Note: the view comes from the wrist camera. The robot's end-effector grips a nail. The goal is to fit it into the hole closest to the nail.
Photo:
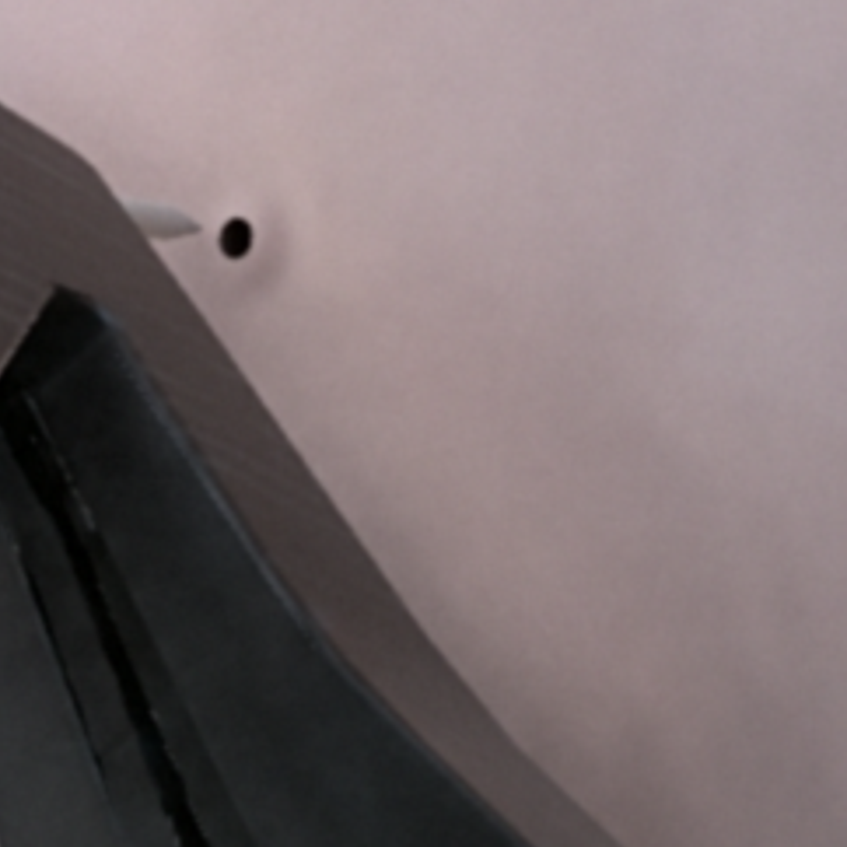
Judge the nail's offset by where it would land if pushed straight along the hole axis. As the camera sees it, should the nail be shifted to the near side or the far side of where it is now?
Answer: the near side
